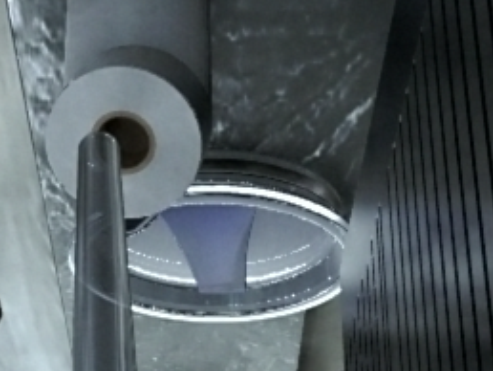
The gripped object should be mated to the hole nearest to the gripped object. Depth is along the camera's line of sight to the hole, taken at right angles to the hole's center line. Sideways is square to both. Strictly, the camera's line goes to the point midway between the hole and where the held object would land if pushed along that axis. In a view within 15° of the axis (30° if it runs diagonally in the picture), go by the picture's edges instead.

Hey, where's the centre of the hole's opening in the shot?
[122, 142]

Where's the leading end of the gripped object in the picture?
[98, 151]

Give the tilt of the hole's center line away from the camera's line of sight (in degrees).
20°

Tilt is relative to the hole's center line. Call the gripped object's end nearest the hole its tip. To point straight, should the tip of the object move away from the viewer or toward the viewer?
toward

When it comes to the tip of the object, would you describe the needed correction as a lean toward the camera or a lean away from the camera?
Toward

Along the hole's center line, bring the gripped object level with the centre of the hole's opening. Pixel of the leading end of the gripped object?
[104, 142]

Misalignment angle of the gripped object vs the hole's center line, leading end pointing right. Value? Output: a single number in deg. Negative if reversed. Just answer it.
-8

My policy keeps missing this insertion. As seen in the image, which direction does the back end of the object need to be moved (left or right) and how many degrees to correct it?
Left, 8 degrees

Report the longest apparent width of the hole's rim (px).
56 px

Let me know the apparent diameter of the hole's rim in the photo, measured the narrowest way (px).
52 px

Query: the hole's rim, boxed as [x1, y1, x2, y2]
[95, 116, 149, 169]

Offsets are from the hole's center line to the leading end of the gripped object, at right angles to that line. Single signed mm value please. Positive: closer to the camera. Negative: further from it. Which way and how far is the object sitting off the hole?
-2

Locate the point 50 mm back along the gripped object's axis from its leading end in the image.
[100, 221]

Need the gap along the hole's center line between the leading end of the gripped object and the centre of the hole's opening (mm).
7 mm

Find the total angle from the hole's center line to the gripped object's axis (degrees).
11°
